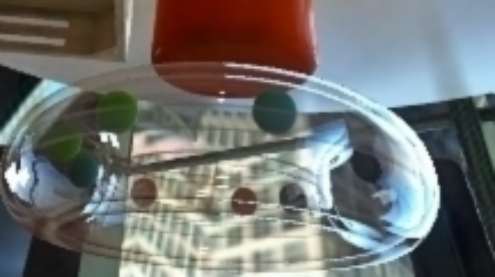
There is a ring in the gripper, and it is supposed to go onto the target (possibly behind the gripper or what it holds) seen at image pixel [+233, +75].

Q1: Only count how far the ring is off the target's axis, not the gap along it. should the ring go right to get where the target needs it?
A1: yes

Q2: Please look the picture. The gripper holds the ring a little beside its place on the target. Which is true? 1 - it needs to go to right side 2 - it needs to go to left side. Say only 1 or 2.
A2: 1

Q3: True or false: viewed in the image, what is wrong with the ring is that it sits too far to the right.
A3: False

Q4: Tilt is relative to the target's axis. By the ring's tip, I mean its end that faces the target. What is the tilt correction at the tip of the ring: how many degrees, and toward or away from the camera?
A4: 4.9° toward the camera

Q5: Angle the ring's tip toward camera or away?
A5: toward
